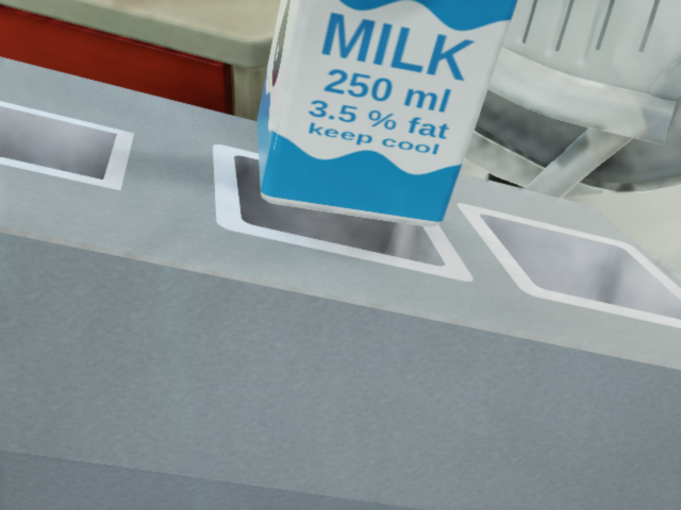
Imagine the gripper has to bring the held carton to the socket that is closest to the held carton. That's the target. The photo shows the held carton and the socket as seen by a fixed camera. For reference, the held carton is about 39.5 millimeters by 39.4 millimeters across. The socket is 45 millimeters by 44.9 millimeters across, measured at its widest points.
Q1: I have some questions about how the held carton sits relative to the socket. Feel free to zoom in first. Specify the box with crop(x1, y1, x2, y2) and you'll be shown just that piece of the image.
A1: crop(150, 0, 550, 400)
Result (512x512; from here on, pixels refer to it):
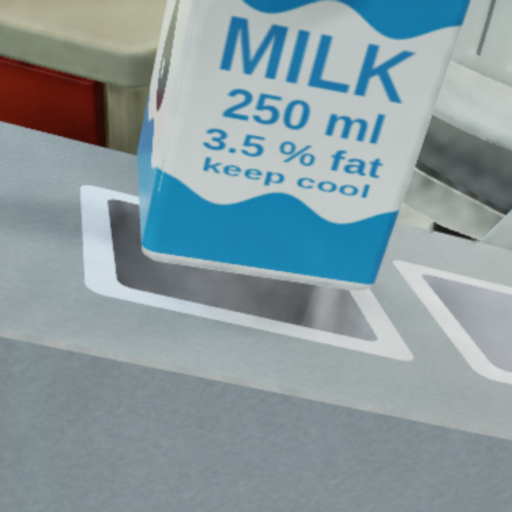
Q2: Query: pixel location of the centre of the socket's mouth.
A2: (234, 264)
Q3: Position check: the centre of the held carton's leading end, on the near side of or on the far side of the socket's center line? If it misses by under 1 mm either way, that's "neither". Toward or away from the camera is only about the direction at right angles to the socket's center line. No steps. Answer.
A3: neither
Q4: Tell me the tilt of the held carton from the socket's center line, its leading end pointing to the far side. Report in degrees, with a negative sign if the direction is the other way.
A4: 9
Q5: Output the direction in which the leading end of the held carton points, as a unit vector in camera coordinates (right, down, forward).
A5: [-0.23, 0.83, 0.51]
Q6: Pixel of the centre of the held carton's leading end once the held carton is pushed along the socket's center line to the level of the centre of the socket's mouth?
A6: (234, 264)
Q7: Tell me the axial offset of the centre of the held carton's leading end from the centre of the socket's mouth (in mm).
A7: 7.4
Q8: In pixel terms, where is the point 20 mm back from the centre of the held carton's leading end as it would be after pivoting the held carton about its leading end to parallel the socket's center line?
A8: (280, 118)
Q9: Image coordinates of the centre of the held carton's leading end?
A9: (246, 226)
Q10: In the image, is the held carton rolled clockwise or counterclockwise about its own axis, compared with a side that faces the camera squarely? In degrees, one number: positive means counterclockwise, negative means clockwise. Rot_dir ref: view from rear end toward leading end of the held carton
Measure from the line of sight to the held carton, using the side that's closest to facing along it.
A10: 13
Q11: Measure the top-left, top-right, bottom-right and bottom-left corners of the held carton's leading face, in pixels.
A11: (135, 162), (331, 196), (371, 298), (140, 263)
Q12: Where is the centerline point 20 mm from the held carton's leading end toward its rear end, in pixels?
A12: (273, 121)
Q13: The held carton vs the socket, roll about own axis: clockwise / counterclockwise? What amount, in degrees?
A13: 0°
